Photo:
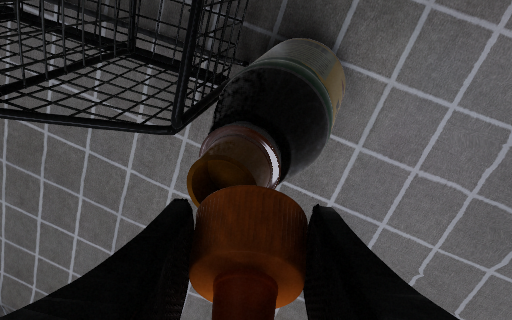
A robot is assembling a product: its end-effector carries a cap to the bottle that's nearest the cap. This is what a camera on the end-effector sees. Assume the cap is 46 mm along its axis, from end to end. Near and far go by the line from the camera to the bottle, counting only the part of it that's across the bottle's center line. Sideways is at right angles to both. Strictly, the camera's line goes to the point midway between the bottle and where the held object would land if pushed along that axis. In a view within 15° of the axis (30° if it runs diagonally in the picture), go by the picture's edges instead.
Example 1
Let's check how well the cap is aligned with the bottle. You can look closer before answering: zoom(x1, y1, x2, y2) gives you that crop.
zoom(100, 70, 350, 320)
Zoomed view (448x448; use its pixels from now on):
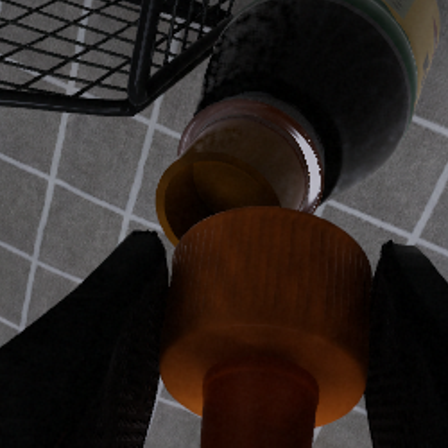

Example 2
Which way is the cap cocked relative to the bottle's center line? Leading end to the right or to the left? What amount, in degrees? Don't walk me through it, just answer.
Left, 18°

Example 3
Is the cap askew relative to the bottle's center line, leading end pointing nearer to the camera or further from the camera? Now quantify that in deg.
Nearer, 11°

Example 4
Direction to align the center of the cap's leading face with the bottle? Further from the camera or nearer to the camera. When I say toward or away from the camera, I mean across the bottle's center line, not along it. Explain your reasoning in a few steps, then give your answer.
Leading end at (271, 273), bottle at (217, 214)
Gap along the axis ≈ 16.7 mm
Pushed straight on, it lands at (297, 223)
Its miss has a component of 35.0 px nearer to the camera
Scale that way ≈ 4.6 px/mm
Offset = 35.0 / 4.6 = 7.6 mm
Answer: Further

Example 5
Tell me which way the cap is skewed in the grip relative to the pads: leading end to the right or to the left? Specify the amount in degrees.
Right, 3°
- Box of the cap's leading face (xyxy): [172, 203, 371, 331]
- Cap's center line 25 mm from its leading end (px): (257, 419)
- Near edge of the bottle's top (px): (247, 163)
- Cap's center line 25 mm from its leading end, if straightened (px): (218, 375)
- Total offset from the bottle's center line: 15.2 mm
